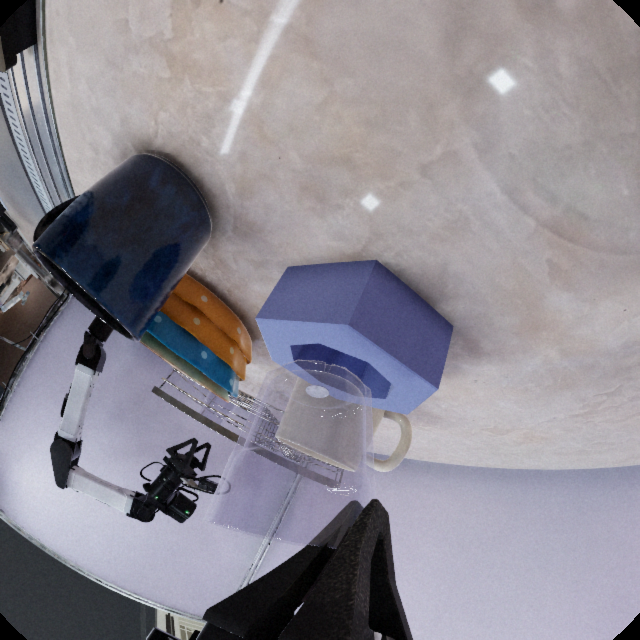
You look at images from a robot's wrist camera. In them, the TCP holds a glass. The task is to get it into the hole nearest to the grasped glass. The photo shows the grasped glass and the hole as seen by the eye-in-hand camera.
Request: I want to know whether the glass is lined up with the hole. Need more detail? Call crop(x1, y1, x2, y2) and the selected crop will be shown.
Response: crop(180, 260, 510, 590)
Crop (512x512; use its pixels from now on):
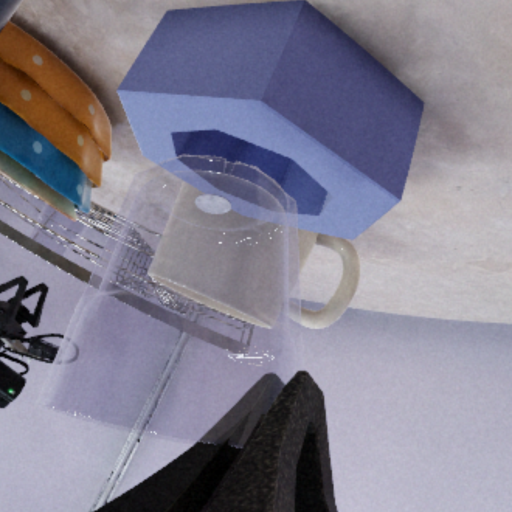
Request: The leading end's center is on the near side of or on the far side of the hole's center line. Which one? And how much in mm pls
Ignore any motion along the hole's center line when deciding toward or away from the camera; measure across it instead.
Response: 1.6 mm to the far side
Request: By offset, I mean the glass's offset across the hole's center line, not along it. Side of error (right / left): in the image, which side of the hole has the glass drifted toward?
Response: Left
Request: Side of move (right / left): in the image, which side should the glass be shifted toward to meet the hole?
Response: Right
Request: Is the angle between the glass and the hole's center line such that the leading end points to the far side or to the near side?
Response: far side
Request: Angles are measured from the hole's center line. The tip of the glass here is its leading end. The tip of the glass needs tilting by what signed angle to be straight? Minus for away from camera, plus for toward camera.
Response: +17°
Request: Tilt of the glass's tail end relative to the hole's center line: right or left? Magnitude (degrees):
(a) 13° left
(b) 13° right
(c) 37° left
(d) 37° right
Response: b
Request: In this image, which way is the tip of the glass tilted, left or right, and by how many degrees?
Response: Left, 13 degrees
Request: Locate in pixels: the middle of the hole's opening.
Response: (248, 176)
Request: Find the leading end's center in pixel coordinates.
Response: (213, 198)
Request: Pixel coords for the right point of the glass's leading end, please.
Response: (285, 215)
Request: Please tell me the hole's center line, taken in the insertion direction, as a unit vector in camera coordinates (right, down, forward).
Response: [0.40, -0.80, 0.45]
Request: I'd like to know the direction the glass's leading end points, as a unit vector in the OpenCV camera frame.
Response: [0.15, -0.71, 0.69]
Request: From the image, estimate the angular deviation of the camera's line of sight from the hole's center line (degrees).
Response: 71
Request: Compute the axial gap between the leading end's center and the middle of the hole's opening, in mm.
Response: 13.8
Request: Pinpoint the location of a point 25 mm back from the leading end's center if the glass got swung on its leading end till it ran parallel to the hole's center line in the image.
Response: (187, 255)
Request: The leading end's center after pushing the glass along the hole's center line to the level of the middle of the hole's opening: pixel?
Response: (227, 169)
